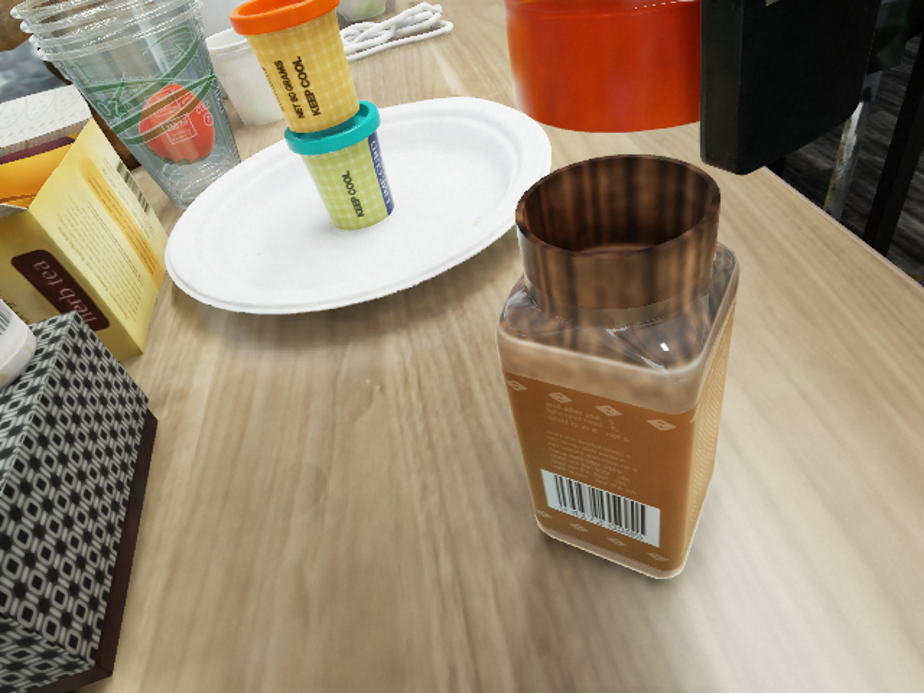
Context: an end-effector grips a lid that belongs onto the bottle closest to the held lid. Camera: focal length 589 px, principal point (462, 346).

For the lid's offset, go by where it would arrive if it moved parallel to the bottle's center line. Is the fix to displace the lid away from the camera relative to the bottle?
No

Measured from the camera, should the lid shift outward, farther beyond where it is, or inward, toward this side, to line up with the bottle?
Inward

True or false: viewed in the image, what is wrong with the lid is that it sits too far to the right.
True
